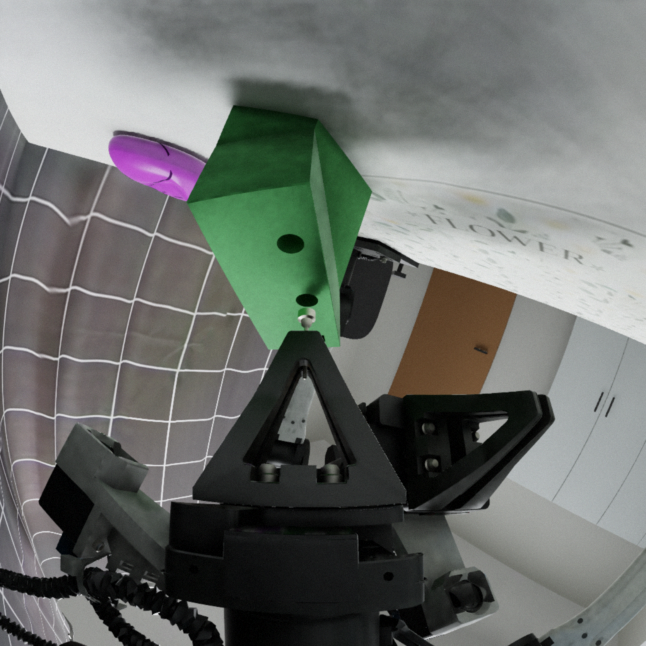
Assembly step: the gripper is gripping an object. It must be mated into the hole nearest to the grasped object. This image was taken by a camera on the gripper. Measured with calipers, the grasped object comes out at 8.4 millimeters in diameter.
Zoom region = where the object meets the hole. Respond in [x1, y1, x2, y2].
[260, 260, 360, 360]
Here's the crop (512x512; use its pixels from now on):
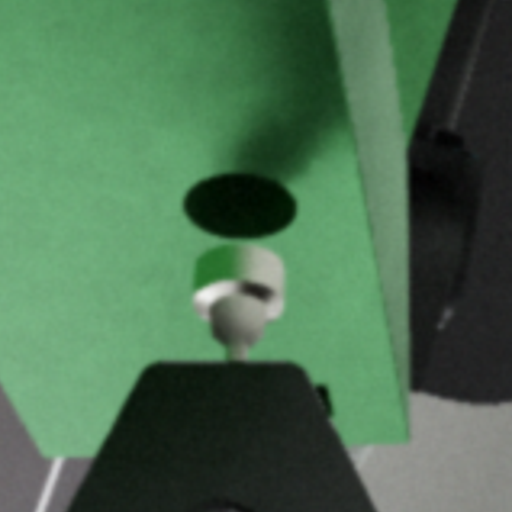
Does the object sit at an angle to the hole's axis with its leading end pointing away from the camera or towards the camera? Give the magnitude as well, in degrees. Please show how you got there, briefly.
If it were straight, the object would be seen about 57° from end-on
It's seen about 57° from end-on
Its rear end leans 57 - 57 = 0°
So: 0°
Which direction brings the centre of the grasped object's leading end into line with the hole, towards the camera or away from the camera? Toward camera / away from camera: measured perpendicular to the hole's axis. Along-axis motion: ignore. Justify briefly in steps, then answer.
Leading end at (239, 268), hole at (240, 207)
Gap along the axis ≈ 8.2 mm
Pushed straight in, it lands at (243, 198)
Its miss has a component of 9.4 px towards the camera
Scale that way ≈ 6.0 px/mm
Offset = 9.4 / 6.0 = 1.6 mm
So: Away
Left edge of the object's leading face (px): (194, 267)
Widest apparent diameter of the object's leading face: 89 px
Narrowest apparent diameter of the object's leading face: 49 px
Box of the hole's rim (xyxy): [183, 173, 297, 239]
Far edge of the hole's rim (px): (238, 239)
